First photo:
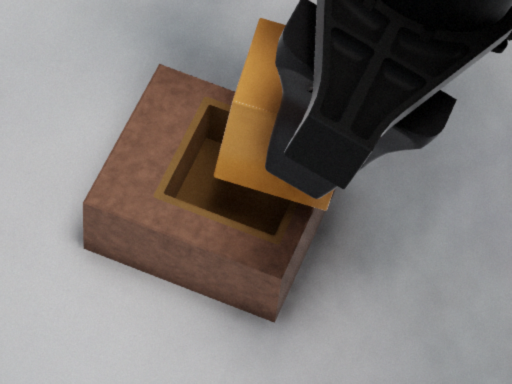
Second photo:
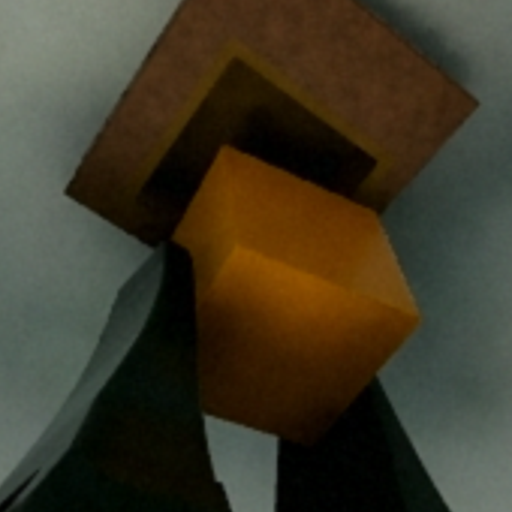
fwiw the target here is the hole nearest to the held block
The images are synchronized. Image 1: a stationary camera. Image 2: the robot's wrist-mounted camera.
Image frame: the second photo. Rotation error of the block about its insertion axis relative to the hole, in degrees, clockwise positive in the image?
-8.2
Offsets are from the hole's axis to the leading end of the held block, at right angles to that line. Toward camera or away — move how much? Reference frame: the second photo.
14.6 mm toward the camera.
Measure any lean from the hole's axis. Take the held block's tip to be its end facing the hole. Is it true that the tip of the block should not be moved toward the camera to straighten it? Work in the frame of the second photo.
Yes
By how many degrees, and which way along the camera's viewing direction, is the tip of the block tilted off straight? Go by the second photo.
7.8° toward the camera
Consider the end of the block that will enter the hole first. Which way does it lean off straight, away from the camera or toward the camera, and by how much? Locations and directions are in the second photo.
Toward the camera, 7.8°
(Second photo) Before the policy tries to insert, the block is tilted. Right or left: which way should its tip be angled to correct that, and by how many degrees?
Right, 3.0 degrees
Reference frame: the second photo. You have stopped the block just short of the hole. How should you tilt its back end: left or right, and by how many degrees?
Left, 3.0°
